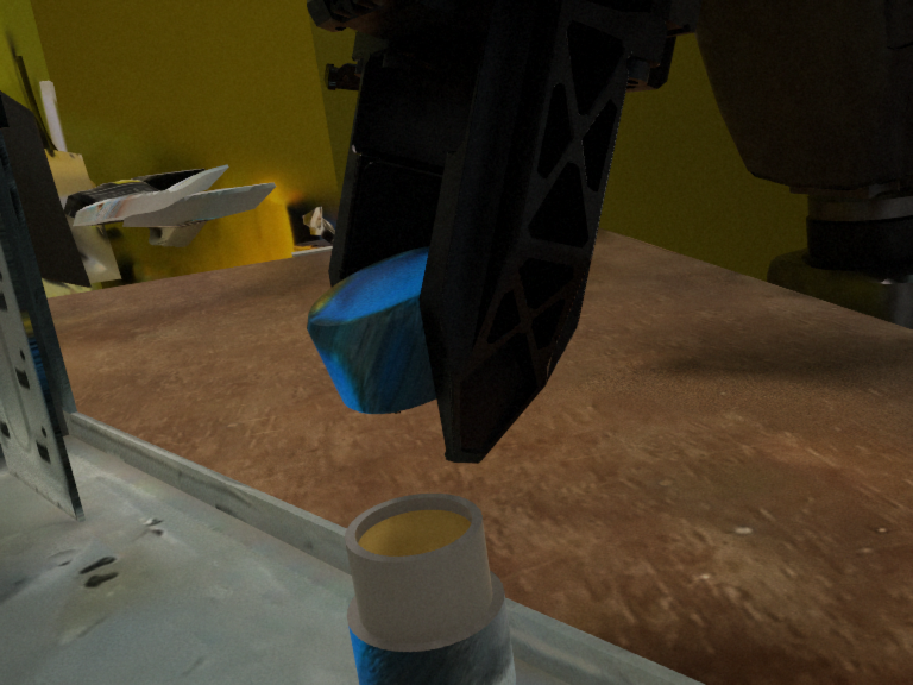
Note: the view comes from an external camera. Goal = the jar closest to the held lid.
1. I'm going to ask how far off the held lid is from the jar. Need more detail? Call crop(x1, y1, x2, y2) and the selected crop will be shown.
crop(200, 90, 690, 580)
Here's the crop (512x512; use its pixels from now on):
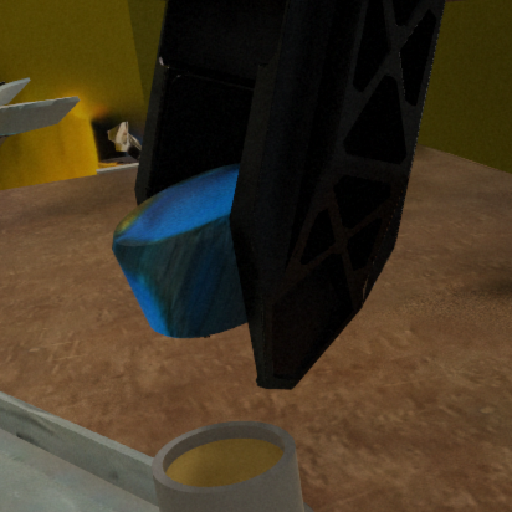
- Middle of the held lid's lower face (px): [231, 288]
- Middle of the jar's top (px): [223, 454]
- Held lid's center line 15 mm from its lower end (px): [200, 219]
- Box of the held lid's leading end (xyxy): [150, 243, 315, 341]
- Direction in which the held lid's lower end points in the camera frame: [0.36, 0.85, 0.39]
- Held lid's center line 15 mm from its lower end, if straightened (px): [220, 210]
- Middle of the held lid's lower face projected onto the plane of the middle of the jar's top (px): [252, 428]
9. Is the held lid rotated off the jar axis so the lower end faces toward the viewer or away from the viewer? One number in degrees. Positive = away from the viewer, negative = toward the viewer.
+8
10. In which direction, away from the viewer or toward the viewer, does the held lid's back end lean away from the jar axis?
Toward
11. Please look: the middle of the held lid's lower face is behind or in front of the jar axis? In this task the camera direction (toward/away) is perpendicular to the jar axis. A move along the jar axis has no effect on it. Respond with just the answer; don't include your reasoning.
Behind
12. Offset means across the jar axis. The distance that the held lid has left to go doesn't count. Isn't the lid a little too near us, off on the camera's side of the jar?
No
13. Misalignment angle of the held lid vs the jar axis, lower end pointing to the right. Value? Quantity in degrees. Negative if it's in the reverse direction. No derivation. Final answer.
+15
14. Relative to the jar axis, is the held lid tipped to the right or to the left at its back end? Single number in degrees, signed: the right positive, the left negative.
-15
